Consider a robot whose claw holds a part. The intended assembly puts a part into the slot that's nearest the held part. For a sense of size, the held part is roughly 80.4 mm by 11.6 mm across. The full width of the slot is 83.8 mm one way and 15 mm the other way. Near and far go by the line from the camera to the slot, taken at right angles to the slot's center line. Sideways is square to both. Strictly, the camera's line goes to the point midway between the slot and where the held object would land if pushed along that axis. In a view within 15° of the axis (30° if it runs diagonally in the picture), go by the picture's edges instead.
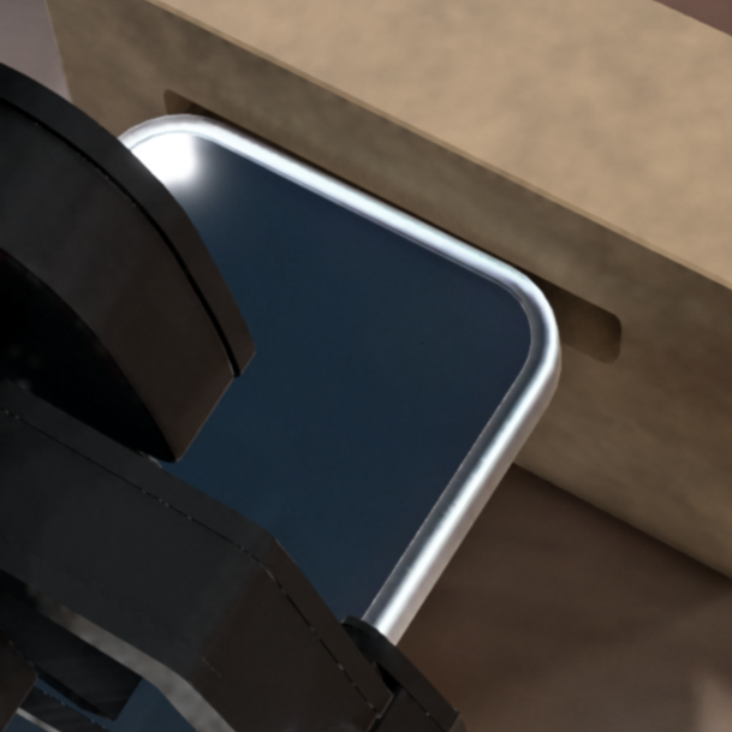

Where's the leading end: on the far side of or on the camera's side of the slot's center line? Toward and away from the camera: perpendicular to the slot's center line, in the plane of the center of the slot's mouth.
Camera's side
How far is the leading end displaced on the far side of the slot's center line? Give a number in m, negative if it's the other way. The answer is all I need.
-0.0048
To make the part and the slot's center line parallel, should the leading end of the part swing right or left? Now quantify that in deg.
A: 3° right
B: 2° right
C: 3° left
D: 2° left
A
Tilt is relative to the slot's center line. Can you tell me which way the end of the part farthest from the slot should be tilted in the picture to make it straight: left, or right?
Left
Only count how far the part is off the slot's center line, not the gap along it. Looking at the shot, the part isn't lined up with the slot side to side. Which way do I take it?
Right
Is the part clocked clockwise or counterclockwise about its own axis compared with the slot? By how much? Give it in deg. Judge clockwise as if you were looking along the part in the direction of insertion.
Counterclockwise, 1°
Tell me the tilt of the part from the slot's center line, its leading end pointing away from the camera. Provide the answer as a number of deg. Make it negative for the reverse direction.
-7
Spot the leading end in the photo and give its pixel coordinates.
[369, 206]
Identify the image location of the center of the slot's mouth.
[386, 226]
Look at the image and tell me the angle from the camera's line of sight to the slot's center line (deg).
63°
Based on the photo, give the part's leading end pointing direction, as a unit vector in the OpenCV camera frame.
[0.52, -0.81, 0.28]
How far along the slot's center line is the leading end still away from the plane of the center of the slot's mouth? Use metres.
0.0015 m
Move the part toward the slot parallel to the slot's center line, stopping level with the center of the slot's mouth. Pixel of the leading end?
[375, 199]
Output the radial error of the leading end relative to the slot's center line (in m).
0.0062 m
